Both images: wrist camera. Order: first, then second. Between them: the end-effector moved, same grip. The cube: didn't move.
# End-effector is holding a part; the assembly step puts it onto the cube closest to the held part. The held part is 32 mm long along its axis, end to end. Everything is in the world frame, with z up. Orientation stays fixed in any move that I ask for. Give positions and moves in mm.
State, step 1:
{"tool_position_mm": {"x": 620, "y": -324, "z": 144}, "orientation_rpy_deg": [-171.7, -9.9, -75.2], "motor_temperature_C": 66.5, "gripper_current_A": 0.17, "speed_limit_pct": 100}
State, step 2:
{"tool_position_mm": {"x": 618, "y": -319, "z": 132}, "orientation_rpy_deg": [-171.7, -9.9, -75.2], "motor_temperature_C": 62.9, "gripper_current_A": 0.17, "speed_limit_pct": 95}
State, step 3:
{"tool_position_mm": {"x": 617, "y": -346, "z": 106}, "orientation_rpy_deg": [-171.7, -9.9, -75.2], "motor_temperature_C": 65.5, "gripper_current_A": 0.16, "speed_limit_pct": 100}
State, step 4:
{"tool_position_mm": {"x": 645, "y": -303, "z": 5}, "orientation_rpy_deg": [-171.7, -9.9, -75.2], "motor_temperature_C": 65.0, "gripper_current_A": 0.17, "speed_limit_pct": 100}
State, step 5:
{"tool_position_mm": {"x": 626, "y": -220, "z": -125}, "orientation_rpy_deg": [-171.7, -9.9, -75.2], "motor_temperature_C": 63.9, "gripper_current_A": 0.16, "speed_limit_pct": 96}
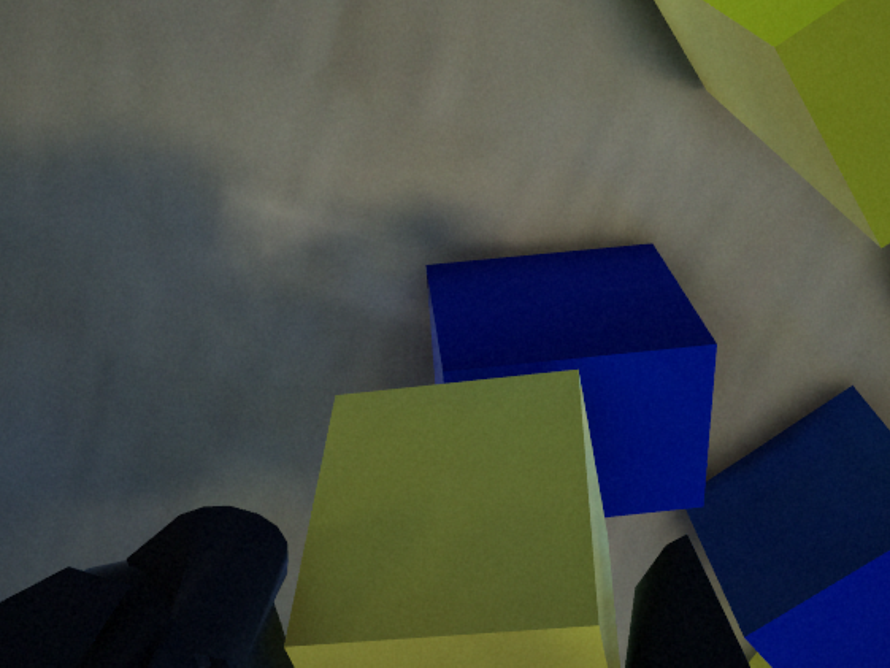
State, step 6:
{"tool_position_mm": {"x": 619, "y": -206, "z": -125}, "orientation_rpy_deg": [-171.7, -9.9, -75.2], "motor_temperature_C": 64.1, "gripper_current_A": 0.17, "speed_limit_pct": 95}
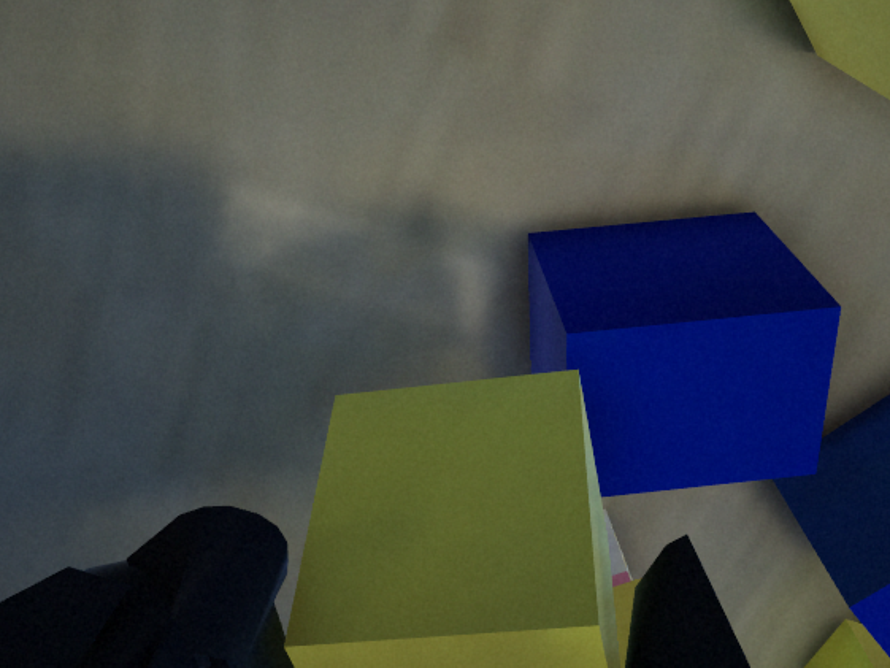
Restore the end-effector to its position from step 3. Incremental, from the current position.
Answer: {"x": -2, "y": -140, "z": 231}
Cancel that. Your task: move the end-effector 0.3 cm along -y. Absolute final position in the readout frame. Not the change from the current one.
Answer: {"x": 619, "y": -209, "z": -125}
